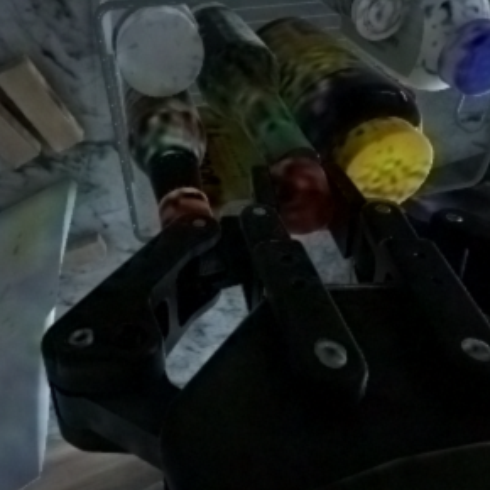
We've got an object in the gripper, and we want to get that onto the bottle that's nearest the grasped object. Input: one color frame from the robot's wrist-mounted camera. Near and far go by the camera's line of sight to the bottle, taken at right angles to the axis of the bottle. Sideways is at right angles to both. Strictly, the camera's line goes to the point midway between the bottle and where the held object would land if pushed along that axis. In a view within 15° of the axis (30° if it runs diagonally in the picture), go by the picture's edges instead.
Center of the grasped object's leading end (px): (293, 181)
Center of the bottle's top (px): (297, 168)
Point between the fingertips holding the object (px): (292, 185)
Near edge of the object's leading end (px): (281, 160)
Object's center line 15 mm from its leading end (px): (300, 207)
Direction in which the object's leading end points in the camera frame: [-0.01, -0.62, 0.78]
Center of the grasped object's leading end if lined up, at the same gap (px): (305, 180)
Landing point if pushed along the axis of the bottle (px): (286, 168)
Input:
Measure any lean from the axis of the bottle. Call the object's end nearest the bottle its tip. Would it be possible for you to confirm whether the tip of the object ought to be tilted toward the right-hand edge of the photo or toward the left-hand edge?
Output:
It ought to be tilted toward the left-hand edge.
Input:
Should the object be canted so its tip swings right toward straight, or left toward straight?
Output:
Left
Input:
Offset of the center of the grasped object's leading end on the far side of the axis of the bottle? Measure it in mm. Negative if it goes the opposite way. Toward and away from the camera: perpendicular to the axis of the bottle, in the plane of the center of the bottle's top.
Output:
-3
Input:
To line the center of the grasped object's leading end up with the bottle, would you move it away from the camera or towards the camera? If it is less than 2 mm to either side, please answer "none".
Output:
Away
